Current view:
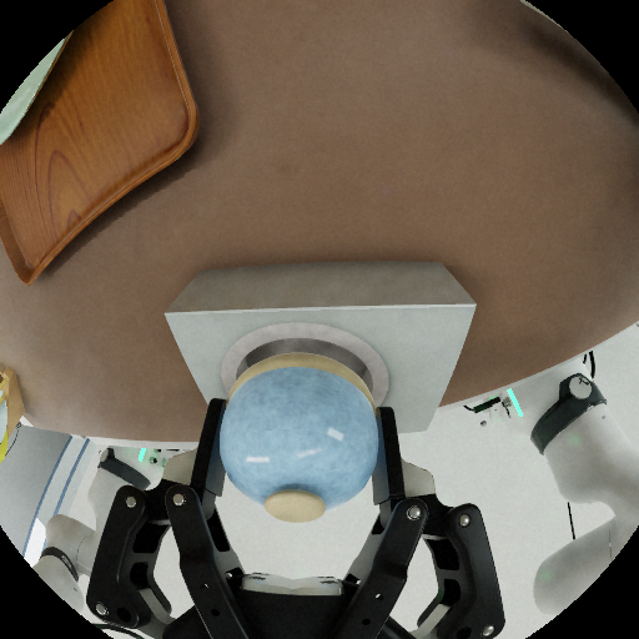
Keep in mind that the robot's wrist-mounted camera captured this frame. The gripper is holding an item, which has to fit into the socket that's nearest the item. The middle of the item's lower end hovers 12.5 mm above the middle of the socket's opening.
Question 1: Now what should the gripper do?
Tilt the item's back end 15° away from the camera, pivoting on its leading end. Then push it straight in.
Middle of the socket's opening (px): (303, 391)
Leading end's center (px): (301, 412)
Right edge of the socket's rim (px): (371, 395)
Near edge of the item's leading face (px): (306, 351)
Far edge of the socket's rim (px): (300, 426)
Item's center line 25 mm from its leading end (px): (298, 453)
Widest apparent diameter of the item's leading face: 138 px
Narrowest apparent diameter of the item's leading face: 105 px
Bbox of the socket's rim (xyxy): [236, 337, 372, 426]
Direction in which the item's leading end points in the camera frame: [-0.01, -0.34, 0.94]
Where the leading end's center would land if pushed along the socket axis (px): (302, 391)
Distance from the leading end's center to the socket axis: 0.4 mm
